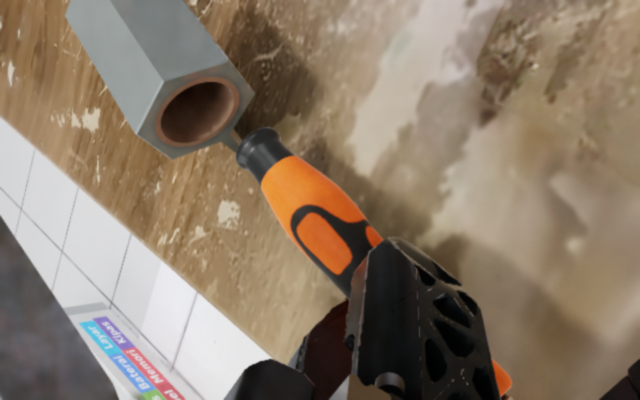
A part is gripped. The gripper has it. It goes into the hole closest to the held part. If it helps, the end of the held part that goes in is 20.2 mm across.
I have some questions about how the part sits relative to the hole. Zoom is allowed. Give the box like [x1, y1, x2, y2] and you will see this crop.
[140, 0, 420, 280]
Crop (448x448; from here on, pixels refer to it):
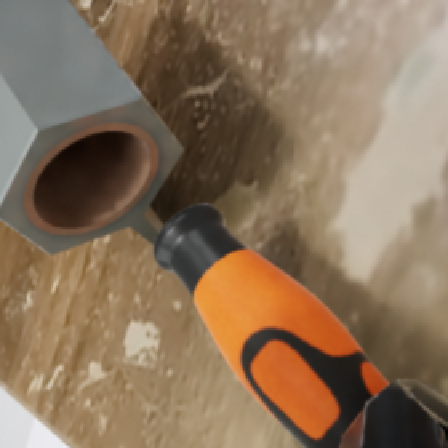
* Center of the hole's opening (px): (93, 181)
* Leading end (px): (182, 230)
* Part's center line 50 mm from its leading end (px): (349, 418)
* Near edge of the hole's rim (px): (67, 146)
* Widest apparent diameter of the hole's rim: 128 px
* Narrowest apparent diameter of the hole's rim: 82 px
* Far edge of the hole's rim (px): (117, 212)
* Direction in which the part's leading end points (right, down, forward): [-0.61, -0.68, 0.40]
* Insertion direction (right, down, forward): [-0.54, -0.73, 0.42]
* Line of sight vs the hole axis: 51°
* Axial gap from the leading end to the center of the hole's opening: 7.1 mm
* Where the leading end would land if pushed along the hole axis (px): (164, 205)
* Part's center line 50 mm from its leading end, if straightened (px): (328, 432)
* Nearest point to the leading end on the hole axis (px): (112, 208)
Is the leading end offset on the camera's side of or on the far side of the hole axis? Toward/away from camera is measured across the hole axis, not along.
Far side
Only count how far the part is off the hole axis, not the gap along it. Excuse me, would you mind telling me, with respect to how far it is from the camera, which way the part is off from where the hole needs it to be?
Too far from the camera
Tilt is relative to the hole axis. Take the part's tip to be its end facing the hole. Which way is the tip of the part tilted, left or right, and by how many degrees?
Left, 5 degrees
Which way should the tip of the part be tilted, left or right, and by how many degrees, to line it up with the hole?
Right, 5 degrees
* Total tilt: 5°
